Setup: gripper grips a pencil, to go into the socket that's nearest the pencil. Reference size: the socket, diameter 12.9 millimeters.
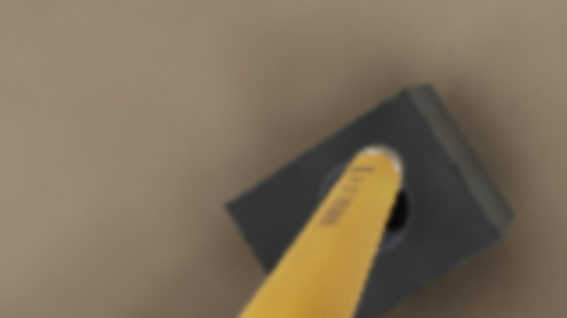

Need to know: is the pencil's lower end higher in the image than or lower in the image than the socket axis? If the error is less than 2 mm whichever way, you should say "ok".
Higher
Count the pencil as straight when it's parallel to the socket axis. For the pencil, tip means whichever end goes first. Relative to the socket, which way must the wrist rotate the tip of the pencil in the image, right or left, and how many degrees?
Right, 4.9 degrees
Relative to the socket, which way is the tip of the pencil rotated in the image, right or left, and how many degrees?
Left, 4.9 degrees
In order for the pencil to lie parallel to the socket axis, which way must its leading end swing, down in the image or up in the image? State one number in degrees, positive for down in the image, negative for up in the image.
0.9
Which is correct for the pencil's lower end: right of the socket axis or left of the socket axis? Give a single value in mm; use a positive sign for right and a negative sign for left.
2.6
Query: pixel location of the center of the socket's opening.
[365, 206]
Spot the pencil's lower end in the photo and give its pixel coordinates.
[378, 168]
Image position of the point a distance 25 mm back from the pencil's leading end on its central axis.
[369, 185]
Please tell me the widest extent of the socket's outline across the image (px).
88
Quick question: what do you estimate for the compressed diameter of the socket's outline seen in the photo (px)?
85
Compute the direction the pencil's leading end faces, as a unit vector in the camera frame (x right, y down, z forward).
[0.11, -0.03, 0.99]
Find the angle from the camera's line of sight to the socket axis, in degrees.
9.7
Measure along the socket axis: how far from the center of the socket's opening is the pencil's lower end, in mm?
Can't tell exactly from nearly end-on: roughly 0 to 17 mm. A look from the side would settle it.
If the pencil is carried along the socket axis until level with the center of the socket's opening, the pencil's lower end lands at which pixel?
[383, 166]
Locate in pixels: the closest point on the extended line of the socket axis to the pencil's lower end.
[360, 209]
